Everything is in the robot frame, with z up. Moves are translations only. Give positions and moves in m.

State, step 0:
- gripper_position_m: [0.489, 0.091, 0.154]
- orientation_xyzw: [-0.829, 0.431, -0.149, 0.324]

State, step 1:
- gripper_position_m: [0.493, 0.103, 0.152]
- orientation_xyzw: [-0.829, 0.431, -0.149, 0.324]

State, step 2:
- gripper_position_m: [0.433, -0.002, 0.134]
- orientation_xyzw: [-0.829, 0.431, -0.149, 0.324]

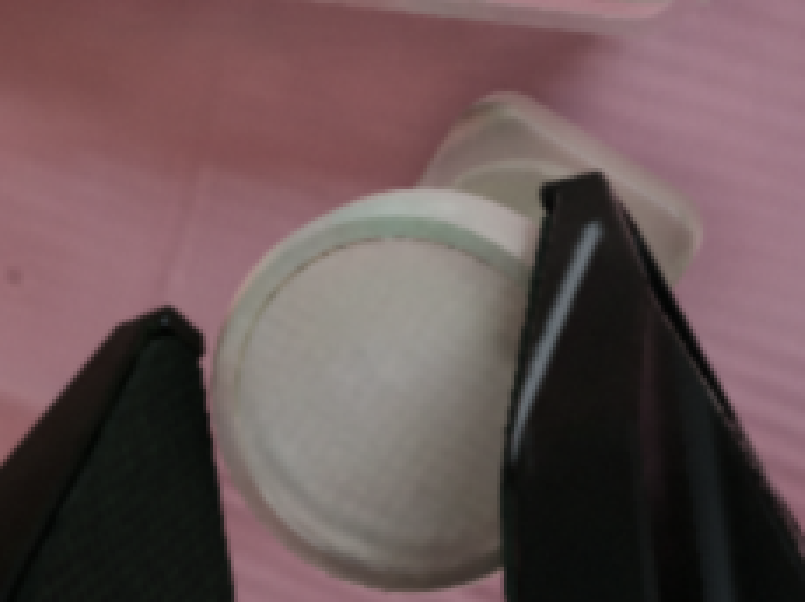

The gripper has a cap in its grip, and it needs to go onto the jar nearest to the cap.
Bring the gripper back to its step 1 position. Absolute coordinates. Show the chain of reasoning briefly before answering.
Now at [0.433, -0.002, 0.134]
Move by [0.060, 0.105, 0.018]
x: 0.433 + 0.060 = 0.493
y: -0.002 + 0.105 = 0.103
z: 0.134 + 0.018 = 0.152
So: [0.493, 0.103, 0.152]
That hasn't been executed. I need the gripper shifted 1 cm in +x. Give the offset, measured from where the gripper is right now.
[0.010, 0.000, 0.000]
